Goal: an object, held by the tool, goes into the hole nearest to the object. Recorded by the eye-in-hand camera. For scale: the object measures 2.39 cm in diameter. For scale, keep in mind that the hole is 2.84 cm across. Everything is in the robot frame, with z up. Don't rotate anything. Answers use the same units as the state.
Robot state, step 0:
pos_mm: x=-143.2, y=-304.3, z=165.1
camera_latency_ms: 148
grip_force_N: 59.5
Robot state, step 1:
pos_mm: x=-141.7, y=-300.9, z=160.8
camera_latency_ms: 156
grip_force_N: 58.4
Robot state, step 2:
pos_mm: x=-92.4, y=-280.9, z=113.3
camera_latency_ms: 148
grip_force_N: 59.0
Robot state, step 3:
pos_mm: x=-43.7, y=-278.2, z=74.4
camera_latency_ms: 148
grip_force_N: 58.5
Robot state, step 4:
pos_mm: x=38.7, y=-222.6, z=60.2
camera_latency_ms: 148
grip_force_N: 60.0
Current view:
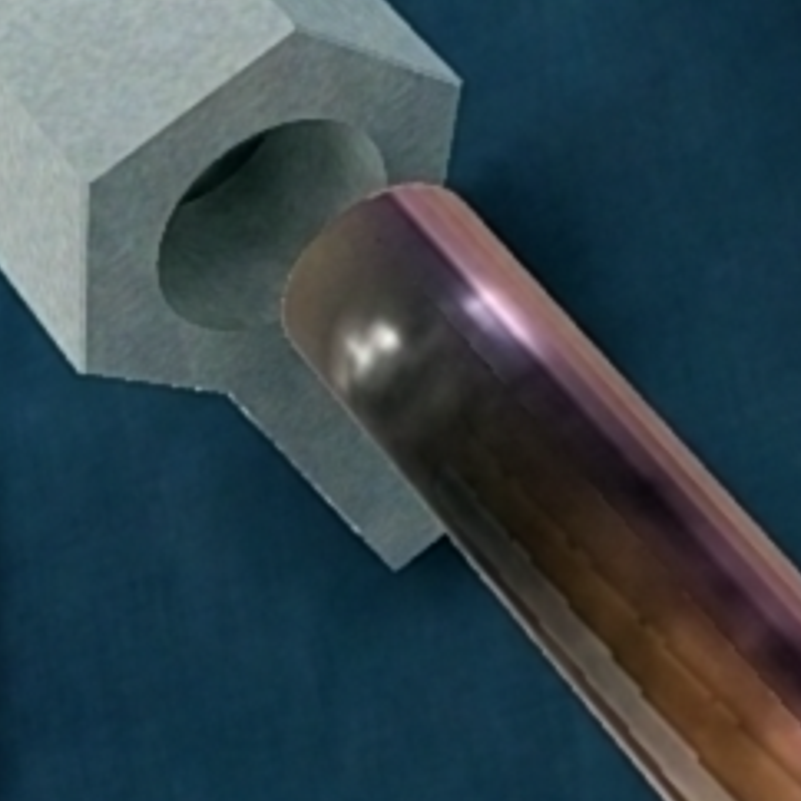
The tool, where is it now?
x=38.7, y=-222.6, z=60.2
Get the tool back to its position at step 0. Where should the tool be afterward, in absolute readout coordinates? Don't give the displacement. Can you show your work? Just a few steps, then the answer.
Now at x=38.7, y=-222.6, z=60.2
Move by x=-181.9, y=-81.7, z=104.9
x: 38.7 - 181.9 = -143.2
y: -222.6 - 81.7 = -304.3
z: 60.2 + 104.9 = 165.1
Final answer: x=-143.2, y=-304.3, z=165.1
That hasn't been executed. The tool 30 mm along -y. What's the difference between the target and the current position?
x=0.0, y=-30.0, z=0.0
